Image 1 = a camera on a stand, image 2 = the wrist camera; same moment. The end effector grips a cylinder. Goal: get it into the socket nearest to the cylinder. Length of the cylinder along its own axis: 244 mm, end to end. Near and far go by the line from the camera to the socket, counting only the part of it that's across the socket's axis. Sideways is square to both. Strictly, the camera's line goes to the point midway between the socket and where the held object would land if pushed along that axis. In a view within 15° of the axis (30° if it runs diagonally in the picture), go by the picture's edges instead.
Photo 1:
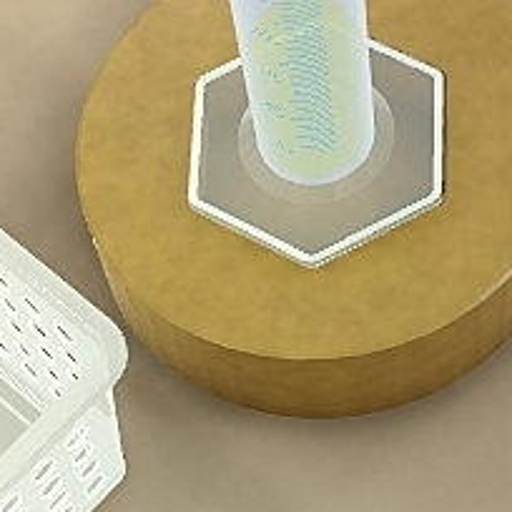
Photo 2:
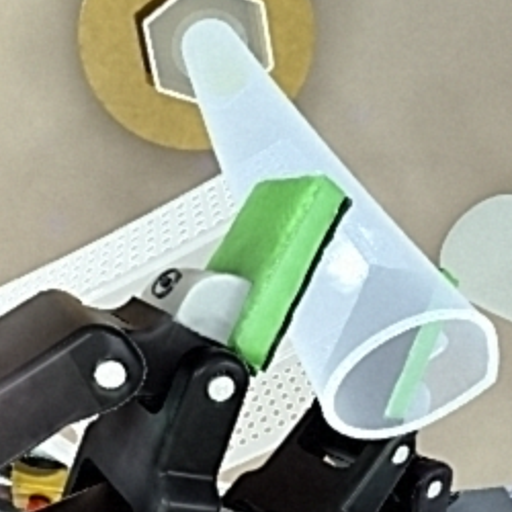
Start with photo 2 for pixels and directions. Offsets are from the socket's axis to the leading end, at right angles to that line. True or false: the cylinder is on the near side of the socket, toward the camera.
False
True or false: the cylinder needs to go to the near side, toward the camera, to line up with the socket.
True
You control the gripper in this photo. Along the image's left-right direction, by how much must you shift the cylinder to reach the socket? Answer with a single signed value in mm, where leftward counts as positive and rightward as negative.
+3.9 mm
